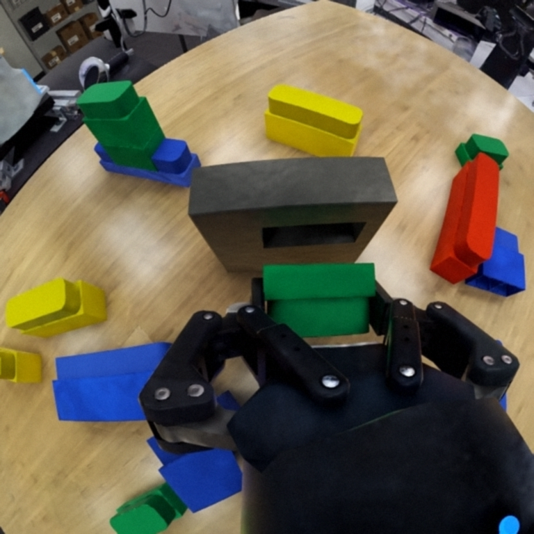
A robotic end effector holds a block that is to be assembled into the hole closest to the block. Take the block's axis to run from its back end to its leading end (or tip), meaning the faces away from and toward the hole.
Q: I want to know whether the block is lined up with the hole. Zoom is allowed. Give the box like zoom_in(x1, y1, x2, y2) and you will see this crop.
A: zoom_in(210, 150, 400, 340)
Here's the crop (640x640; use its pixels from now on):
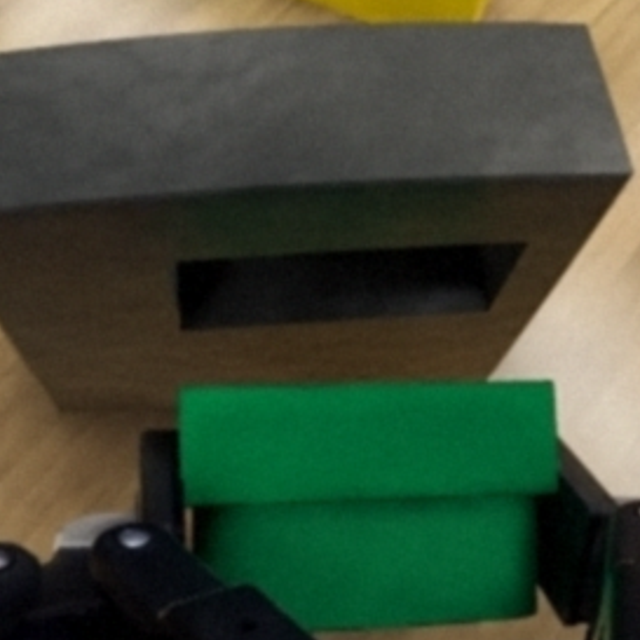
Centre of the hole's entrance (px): x=344, y=288
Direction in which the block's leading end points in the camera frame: [-0.02, -0.99, 0.13]
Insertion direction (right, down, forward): [-0.05, -0.95, 0.31]
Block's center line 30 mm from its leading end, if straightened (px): x=375, y=564

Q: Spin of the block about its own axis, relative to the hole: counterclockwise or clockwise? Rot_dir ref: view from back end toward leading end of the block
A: Clockwise

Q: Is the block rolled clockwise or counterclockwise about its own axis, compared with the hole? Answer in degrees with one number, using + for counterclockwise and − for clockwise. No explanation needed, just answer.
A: -3

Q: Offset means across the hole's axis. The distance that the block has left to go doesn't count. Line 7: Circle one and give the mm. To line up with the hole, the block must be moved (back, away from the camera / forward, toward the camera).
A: Back, away from the camera, 2.0 mm

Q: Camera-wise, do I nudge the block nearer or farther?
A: farther

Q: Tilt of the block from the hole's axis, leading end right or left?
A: Right

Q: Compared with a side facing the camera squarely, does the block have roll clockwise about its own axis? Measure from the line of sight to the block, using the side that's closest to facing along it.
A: Yes

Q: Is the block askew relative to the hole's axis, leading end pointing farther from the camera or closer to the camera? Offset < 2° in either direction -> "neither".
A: Closer

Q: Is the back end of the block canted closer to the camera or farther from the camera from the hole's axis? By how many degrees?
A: Farther, 10°
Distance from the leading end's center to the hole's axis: 2.0 mm
